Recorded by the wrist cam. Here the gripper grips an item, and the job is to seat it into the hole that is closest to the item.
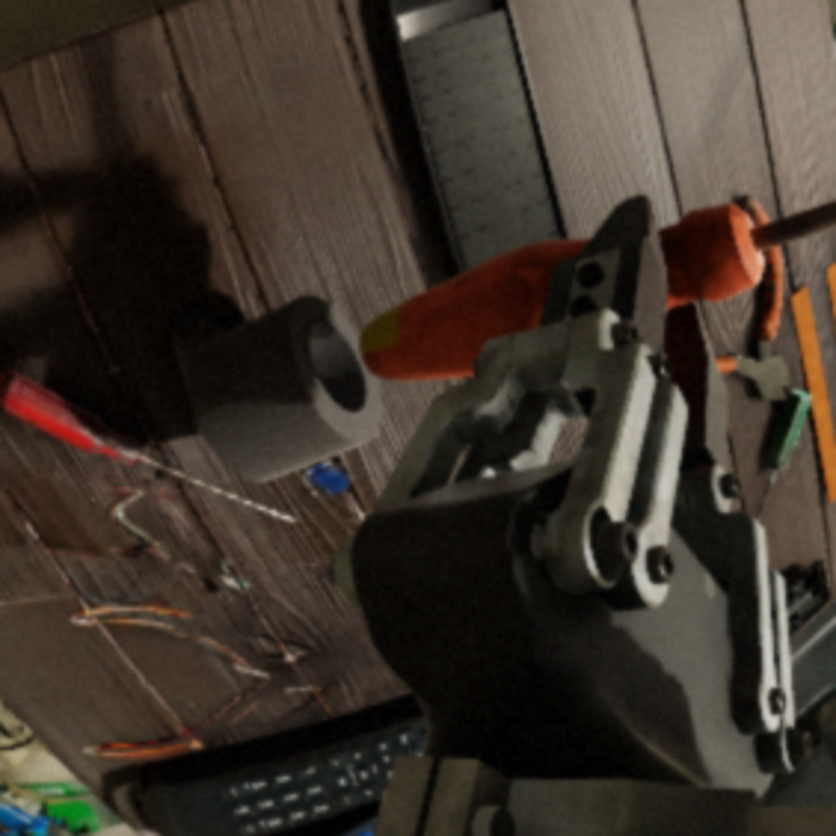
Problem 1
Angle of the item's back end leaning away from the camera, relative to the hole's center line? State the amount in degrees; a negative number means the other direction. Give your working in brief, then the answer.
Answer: If it were straight, the item would be seen about 65° from end-on
It's seen about 54° from end-on
Its back end leans 65 - 54 = 11° closer to the camera, so its leading end points farther from the camera
Answer: -11

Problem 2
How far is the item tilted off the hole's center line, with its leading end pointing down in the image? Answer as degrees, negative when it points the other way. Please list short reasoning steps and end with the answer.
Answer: Leading end at (371,352)
50 mm back along its center line: (526,309)
If it were straight, that would be at (529,280)
The difference has a component of 24.4 px down in the image
At about 3.9 px/mm, that's 24.4 / 3.9 = 6.3 mm
Its back end leans asin(6.3 / 50) = 7° that way, so its leading end points up in the image
Answer: -7

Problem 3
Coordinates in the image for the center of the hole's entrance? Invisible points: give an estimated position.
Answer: (338,367)

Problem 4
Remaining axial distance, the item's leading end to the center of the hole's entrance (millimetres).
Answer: 12.1 mm

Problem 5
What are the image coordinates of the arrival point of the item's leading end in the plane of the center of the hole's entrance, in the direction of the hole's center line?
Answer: (336,368)
